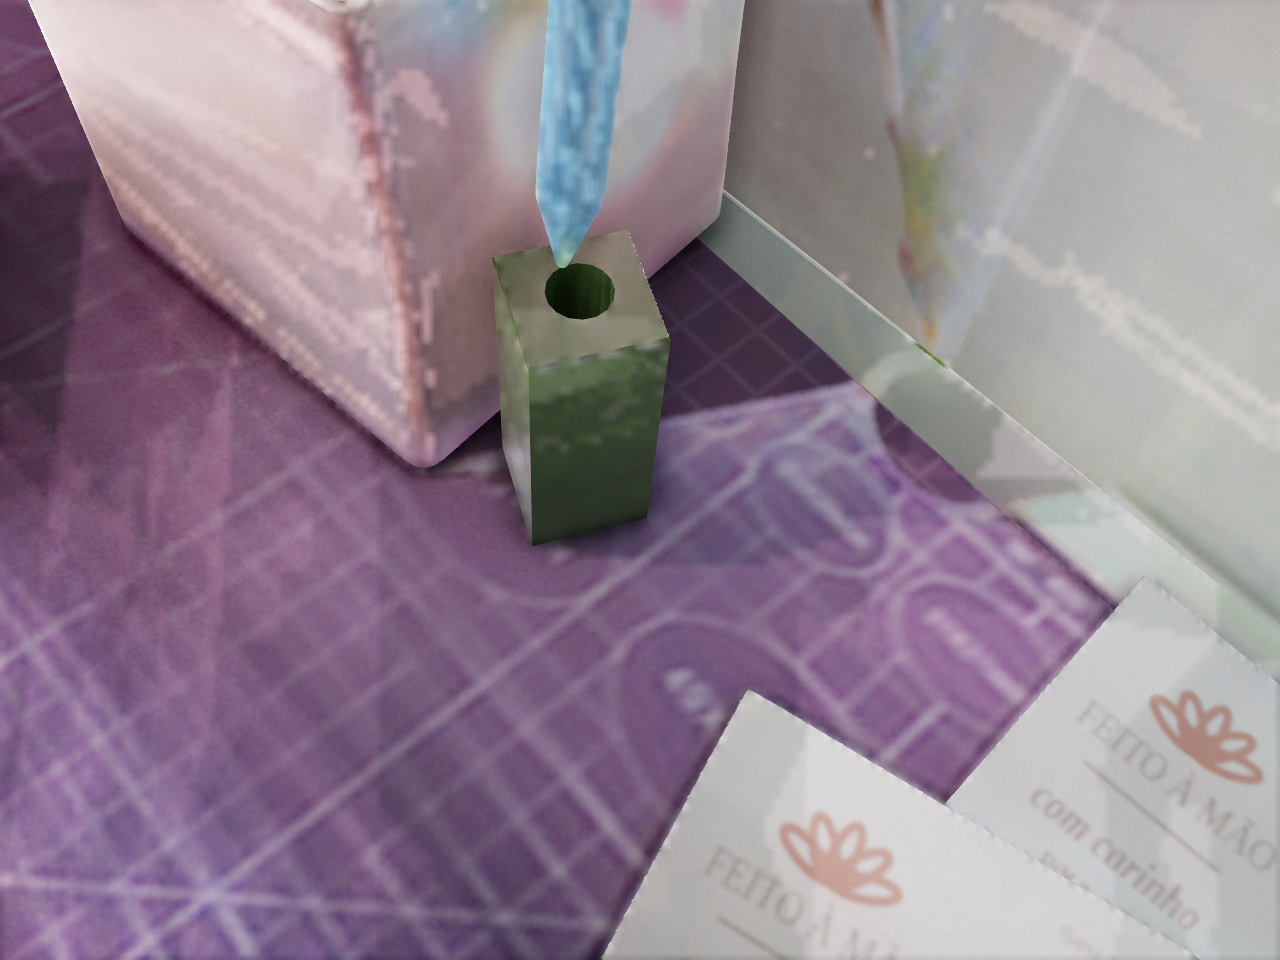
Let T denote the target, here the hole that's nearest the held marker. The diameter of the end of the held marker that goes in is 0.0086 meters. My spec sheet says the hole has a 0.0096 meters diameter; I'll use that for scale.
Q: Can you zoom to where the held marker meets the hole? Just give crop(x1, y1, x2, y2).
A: crop(480, 110, 730, 360)
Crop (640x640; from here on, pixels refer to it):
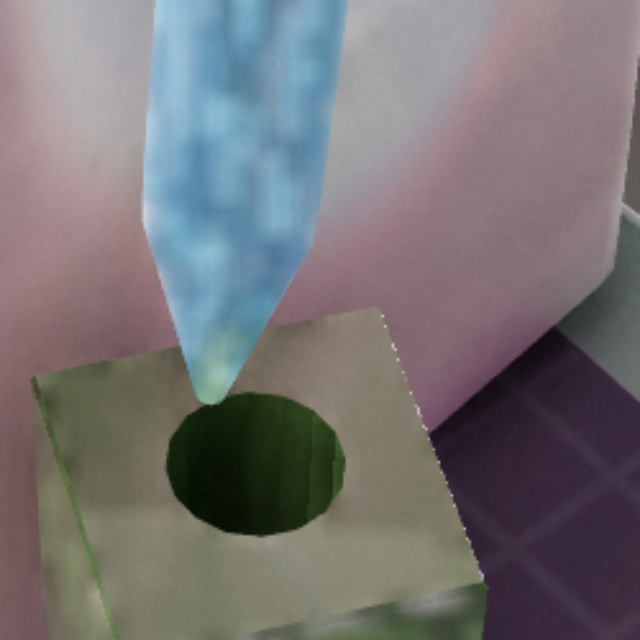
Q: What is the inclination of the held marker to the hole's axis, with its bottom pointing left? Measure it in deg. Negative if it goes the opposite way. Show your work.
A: Bottom at (210, 392)
20 mm back along its center line: (237, 139)
If it were straight, that would be at (214, 127)
The difference has a component of 23.7 px right
At about 21.01 px/mm, that's 23.7 / 21.01 = 1.1 mm
Its rear end leans asin(1.1 / 20) = 3° that way, so its bottom points left
Final answer: 3
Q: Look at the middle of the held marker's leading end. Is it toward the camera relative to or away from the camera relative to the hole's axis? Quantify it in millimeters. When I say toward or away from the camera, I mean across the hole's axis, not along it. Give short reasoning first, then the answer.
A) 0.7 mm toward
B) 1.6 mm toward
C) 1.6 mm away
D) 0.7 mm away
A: Bottom at (210, 392), hole at (255, 463)
Gap along the axis ≈ 5.1 mm
Pushed straight in, it lands at (209, 451)
Its miss has a component of 10.4 px away from the camera
Scale that way ≈ 14.83 px/mm
Offset = 10.4 / 14.83 = 0.7 mm
Final answer: D
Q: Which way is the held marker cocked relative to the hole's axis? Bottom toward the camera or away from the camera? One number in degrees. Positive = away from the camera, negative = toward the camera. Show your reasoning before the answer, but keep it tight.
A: Bottom at (210, 392)
20 mm back along its center line: (237, 139)
If it were straight, that would be at (214, 127)
The difference has a component of 11.2 px toward the camera
At about 15.8 px/mm, that's 11.2 / 15.8 = 0.7 mm
Its rear end leans asin(0.7 / 20) = 2° that way, so its bottom points away from the camera
Final answer: 2
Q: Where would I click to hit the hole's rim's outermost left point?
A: (164, 460)
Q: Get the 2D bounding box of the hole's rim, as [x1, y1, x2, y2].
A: [165, 392, 345, 537]
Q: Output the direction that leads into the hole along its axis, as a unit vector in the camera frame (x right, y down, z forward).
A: [-0.06, 0.50, 0.87]
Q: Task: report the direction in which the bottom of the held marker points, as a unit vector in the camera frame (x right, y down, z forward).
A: [-0.12, 0.46, 0.88]
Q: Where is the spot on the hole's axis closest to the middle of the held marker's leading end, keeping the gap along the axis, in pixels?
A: (257, 404)
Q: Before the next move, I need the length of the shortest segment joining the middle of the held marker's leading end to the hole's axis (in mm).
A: 2.6
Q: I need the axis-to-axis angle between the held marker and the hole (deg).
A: 4
